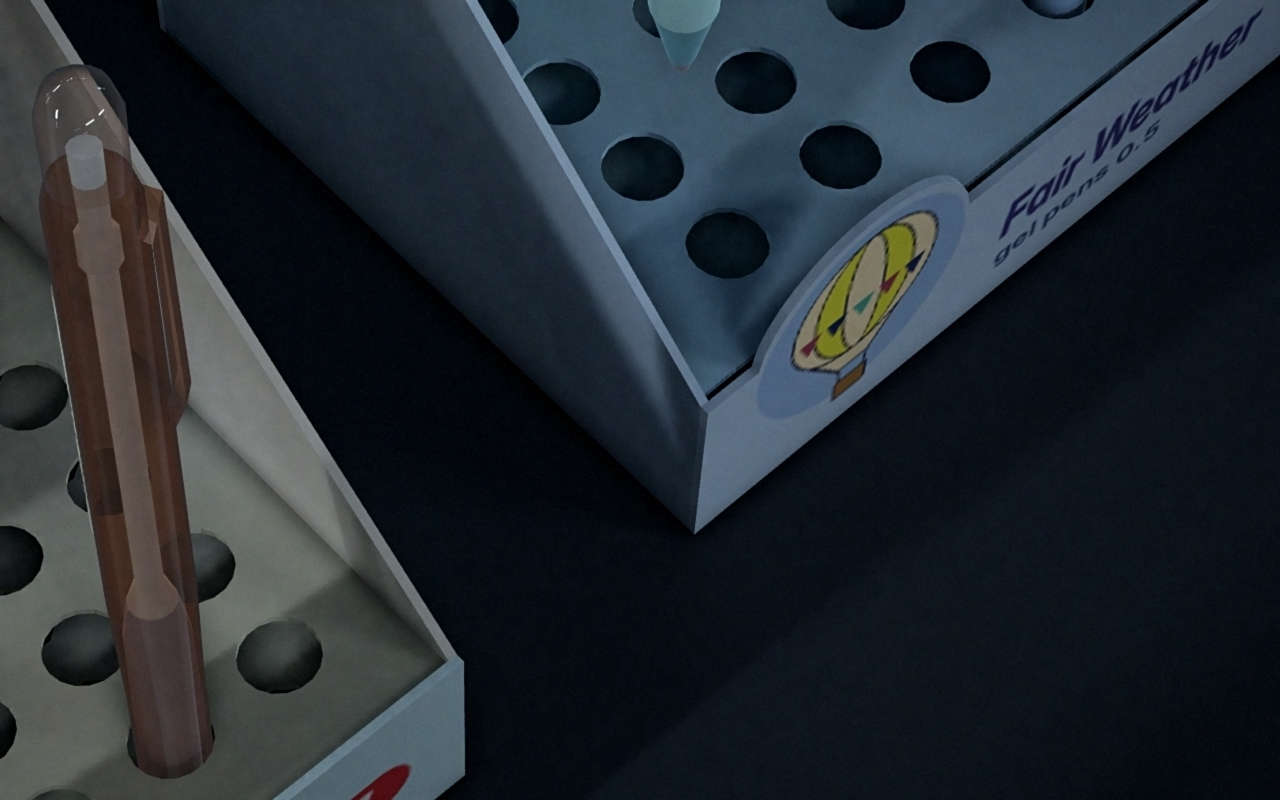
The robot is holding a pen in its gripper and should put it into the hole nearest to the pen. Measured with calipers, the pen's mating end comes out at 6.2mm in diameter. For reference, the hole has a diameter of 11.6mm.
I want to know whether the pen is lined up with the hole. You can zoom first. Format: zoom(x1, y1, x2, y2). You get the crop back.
zoom(500, 0, 850, 350)
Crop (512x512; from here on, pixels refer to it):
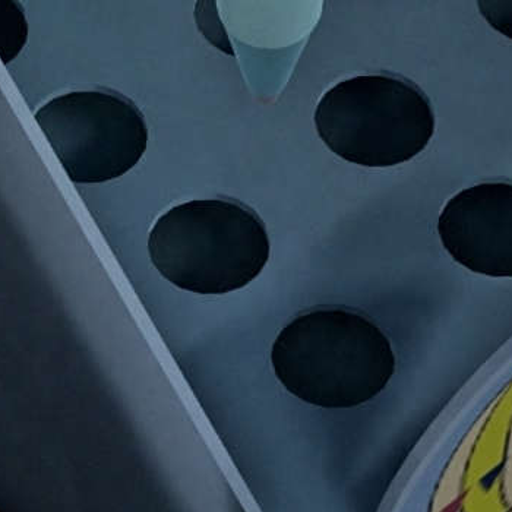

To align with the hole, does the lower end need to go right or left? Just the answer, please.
Left

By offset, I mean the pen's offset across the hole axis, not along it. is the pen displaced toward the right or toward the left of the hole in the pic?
toward the right
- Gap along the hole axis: 25.4 mm

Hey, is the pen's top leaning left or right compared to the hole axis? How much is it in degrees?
1° left
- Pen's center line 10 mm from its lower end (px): (268, 30)
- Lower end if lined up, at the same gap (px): (216, 89)
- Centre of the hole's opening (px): (208, 243)
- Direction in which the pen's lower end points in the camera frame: [-0.01, 0.50, 0.87]
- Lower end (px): (265, 95)
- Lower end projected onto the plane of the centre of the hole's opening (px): (255, 249)

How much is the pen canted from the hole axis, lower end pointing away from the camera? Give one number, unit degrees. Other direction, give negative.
0
